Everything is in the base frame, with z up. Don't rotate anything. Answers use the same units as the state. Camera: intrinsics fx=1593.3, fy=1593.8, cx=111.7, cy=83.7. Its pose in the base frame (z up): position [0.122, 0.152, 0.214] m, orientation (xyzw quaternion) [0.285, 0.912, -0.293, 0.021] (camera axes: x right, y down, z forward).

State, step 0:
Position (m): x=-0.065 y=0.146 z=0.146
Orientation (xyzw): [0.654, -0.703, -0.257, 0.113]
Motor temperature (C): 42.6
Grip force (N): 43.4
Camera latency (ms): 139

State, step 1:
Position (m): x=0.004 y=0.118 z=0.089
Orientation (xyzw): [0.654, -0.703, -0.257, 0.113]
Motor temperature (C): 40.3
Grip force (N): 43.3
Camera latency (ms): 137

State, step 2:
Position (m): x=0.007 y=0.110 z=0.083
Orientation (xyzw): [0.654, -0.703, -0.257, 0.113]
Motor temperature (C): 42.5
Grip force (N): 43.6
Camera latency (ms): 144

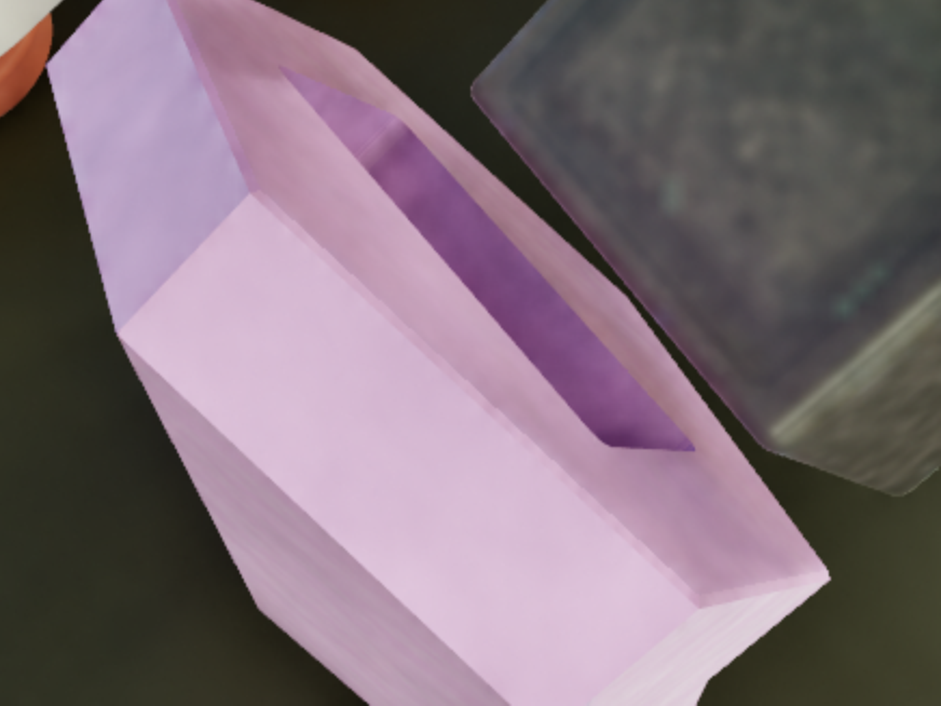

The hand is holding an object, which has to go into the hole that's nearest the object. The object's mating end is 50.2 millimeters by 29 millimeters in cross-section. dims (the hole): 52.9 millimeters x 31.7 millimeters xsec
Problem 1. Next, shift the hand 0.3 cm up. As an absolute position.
x=0.007 y=0.110 z=0.086
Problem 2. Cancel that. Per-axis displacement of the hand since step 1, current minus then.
x=0.003 y=-0.008 z=-0.006
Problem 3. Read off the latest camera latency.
144 ms
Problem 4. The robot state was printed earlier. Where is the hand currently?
x=0.007 y=0.110 z=0.083
